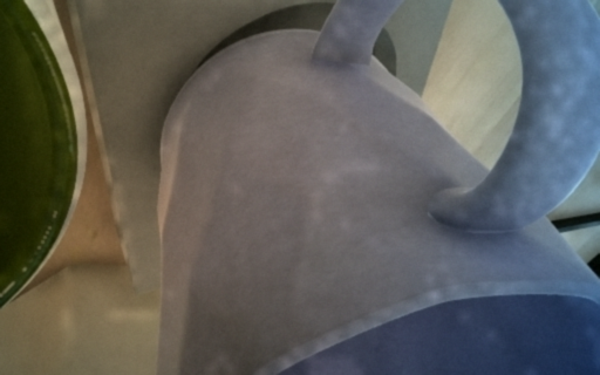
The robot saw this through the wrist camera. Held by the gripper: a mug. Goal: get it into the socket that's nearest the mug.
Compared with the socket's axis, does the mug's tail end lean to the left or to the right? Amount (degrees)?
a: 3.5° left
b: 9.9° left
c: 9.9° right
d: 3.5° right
a
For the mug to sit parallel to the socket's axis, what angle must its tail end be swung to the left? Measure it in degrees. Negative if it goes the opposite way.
-3.5
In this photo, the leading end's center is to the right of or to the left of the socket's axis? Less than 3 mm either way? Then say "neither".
left
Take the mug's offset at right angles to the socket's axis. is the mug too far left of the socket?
yes
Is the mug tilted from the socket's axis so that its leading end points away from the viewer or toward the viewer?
away
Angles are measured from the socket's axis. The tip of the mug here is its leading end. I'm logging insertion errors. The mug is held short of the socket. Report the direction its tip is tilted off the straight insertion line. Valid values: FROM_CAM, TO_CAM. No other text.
FROM_CAM
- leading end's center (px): [283, 139]
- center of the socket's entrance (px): [290, 109]
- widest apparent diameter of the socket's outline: 244 px
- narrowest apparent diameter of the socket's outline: 163 px
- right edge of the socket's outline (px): [394, 47]
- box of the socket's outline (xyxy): [172, 2, 396, 191]
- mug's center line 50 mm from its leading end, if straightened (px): [361, 277]
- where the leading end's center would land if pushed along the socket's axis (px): [271, 117]
